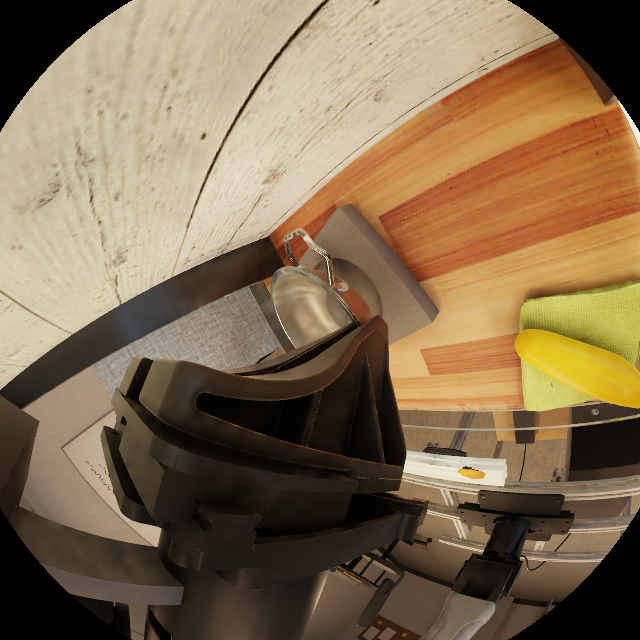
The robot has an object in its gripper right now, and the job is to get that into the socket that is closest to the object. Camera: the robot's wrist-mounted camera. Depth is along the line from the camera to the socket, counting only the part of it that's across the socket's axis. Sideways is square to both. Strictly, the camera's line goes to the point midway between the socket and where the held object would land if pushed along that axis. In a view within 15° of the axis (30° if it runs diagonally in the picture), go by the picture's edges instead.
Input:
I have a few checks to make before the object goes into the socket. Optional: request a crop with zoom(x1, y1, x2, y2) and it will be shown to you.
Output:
zoom(250, 130, 490, 370)
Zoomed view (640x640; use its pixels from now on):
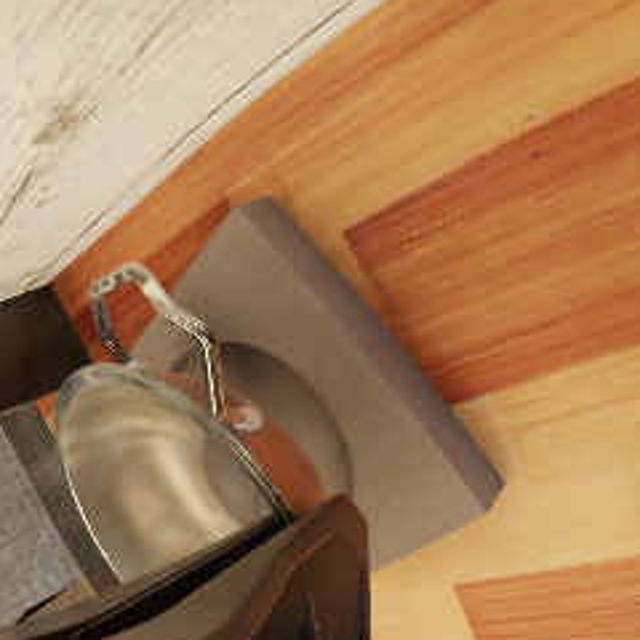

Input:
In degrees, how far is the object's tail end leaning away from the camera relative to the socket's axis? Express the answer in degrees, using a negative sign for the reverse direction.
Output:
+9.6

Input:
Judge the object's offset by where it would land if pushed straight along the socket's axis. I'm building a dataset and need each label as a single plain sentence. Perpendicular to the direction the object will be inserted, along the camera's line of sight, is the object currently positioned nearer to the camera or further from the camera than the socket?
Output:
It is positioned nearer to the camera.

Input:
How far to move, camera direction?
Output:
28.7 mm away from the camera.
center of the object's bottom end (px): (254, 486)
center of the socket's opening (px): (247, 456)
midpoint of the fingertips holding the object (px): (331, 509)
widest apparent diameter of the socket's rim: 240 px
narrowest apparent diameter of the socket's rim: 168 px
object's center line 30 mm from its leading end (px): (173, 549)
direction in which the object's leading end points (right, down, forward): [0.71, -0.53, 0.47]
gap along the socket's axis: 32.5 mm
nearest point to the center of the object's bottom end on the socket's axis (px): (183, 502)
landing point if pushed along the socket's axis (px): (316, 436)
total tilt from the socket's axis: 9.6°
